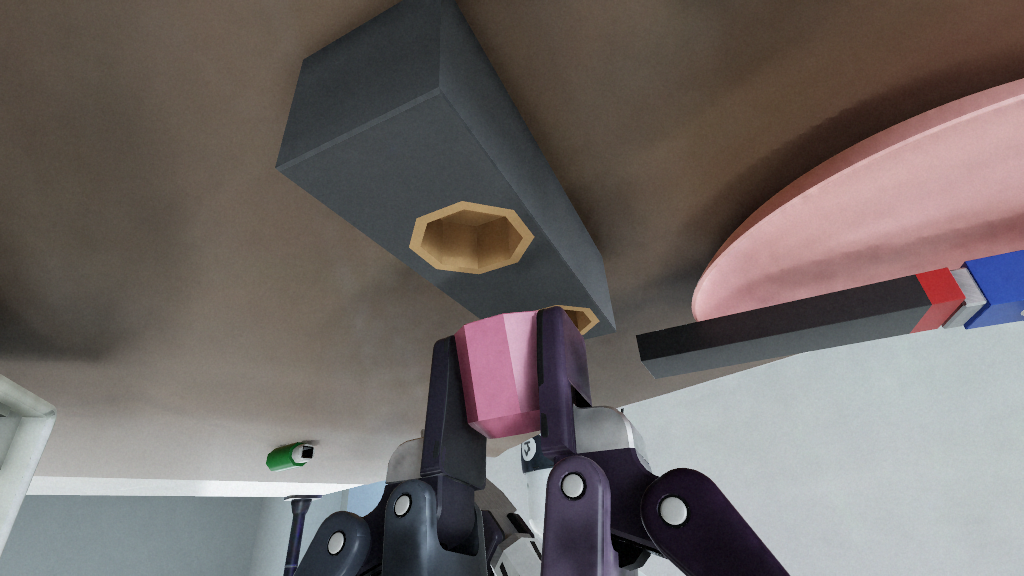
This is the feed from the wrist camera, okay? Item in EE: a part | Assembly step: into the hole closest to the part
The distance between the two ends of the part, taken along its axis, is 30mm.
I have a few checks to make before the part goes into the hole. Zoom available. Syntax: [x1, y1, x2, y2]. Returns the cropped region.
[360, 100, 760, 500]
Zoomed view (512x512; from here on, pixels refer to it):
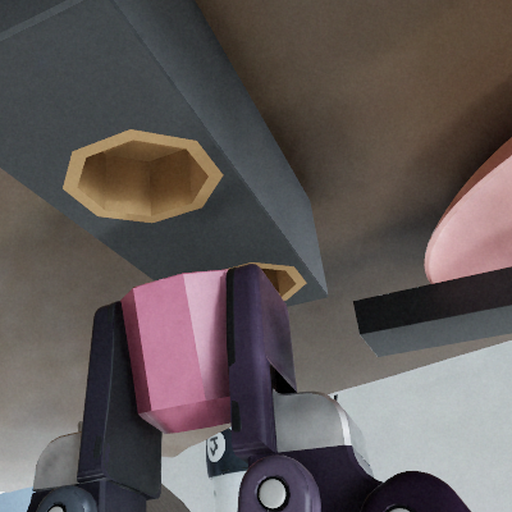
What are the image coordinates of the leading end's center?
(186, 287)
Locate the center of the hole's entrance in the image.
(142, 181)
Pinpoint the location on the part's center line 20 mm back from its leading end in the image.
(201, 377)
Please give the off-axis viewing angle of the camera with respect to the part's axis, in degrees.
78
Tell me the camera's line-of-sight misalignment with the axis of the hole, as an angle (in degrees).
55
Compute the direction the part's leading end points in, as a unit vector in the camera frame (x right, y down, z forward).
[-0.18, -0.95, 0.28]
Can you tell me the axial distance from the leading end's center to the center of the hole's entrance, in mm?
26.5
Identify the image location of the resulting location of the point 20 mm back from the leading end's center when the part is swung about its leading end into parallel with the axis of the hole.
(191, 375)
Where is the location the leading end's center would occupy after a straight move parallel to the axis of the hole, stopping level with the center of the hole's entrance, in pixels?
(179, 190)
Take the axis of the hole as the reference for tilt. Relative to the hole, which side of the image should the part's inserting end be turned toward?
Right
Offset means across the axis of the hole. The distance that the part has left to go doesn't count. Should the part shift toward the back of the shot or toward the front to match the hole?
Toward the front
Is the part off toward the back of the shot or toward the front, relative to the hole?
Toward the back
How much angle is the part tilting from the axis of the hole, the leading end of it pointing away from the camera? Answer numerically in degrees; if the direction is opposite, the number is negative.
-13
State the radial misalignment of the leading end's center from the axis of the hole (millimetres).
9.8
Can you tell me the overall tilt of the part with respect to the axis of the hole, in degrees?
14
